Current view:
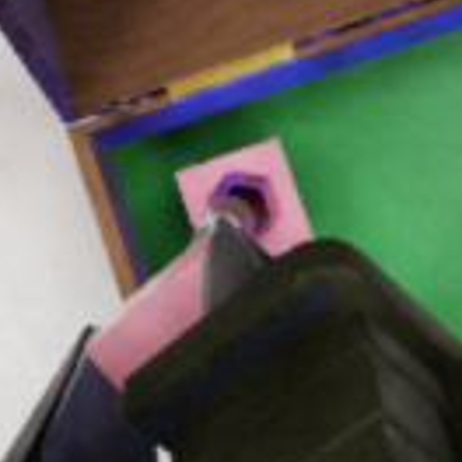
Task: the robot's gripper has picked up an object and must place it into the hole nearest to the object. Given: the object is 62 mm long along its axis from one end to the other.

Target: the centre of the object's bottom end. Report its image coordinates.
(230, 218)
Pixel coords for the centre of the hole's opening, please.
(244, 206)
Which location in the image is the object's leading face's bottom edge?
(232, 241)
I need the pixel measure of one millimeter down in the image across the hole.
4.3
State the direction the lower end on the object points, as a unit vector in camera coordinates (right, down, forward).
[0.26, -0.20, 0.95]
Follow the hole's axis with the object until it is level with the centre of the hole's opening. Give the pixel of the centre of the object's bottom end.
(230, 218)
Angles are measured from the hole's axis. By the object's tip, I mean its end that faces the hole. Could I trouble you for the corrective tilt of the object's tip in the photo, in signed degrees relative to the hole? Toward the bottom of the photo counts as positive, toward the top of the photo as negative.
+19°
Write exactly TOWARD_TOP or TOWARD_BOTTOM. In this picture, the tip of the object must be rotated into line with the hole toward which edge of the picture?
TOWARD_BOTTOM
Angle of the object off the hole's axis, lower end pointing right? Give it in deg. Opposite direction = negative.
11
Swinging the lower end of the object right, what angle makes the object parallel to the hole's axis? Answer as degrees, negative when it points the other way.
-11
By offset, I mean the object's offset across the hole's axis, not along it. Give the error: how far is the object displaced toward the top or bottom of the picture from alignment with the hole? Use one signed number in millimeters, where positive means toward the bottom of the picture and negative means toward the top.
+2.8 mm
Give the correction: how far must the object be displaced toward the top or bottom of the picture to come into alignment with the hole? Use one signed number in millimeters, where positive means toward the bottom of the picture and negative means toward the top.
-2.8 mm
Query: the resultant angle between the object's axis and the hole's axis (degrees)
22 deg
